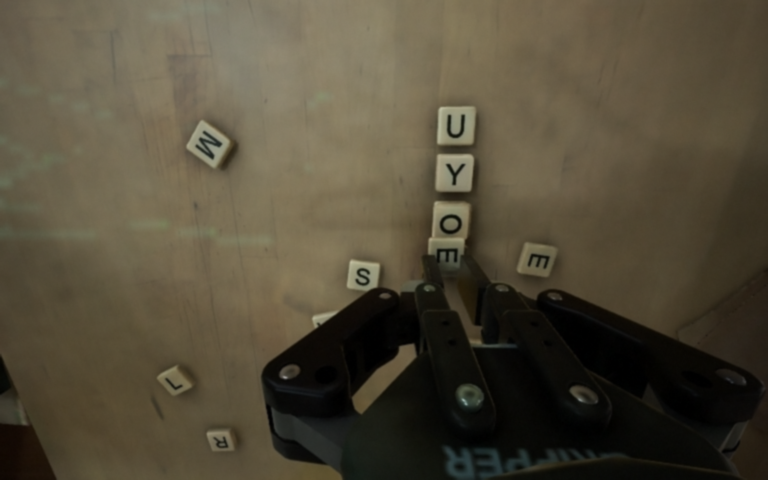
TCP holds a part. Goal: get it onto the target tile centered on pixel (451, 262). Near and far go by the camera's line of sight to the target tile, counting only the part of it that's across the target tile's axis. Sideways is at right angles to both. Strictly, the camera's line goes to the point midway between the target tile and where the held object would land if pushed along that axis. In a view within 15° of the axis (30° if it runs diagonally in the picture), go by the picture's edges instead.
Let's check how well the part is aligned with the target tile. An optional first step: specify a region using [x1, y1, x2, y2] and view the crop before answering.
[390, 200, 490, 300]
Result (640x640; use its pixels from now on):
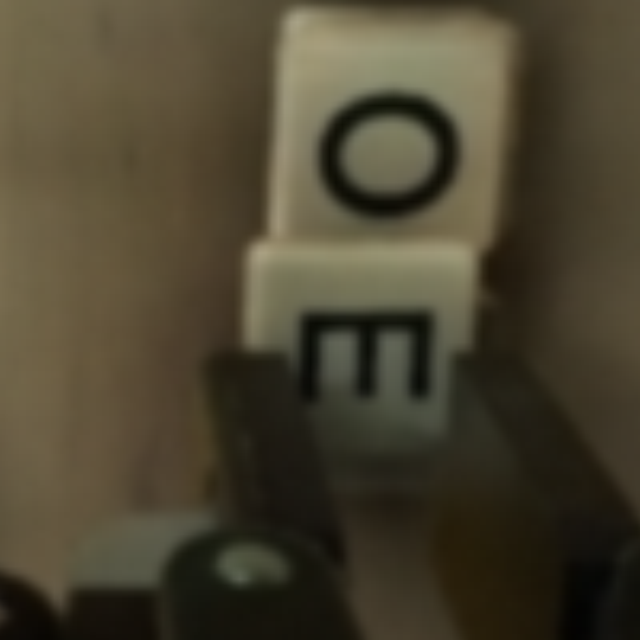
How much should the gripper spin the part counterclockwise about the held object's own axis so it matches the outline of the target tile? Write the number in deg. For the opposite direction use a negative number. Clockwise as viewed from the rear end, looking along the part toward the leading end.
-1
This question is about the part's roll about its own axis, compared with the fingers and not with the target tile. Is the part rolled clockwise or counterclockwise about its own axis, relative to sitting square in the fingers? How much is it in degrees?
counterclockwise, 1°
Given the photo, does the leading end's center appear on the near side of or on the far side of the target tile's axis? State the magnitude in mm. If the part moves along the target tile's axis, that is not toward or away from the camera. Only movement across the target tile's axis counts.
near side, 9.3 mm
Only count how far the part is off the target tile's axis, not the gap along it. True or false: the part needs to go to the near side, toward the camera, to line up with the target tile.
False
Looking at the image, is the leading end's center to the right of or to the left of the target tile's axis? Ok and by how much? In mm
left, 0.8 mm
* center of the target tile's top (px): [392, 401]
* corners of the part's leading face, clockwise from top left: [246, 235], [469, 232], [457, 439], [241, 442]
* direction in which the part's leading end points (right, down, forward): [0.00, -0.29, 0.96]
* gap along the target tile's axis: 5.4 mm
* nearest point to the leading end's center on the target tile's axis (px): [403, 424]
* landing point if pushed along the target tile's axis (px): [344, 318]
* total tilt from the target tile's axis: 2°
